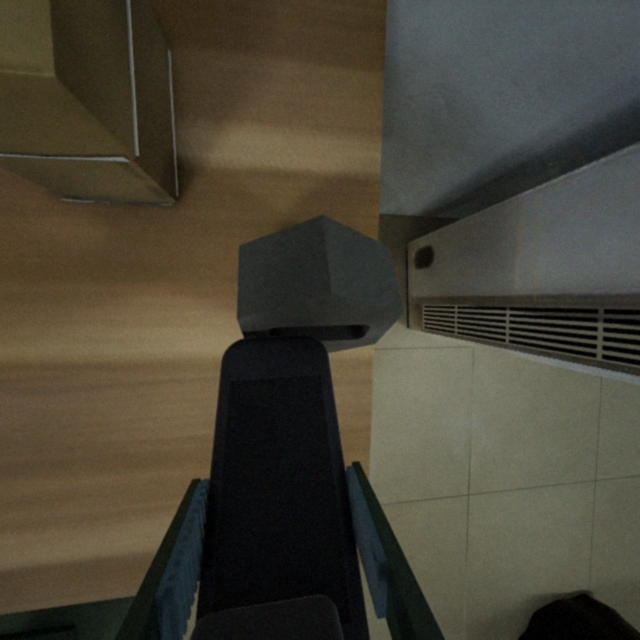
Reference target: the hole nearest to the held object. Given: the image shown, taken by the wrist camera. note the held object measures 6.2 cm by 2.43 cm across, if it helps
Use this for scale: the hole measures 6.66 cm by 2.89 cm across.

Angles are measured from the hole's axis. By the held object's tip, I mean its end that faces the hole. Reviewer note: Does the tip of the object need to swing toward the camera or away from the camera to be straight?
The tip needs to swing 13° toward the camera.
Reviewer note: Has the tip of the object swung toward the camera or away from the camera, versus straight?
The tip has swung 13° away from the camera.
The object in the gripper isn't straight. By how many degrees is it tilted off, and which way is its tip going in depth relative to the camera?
13°, tip away from the camera
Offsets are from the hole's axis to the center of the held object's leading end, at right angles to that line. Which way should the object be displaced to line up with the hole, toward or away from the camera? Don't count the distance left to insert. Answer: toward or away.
away
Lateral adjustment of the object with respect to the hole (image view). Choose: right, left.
Right
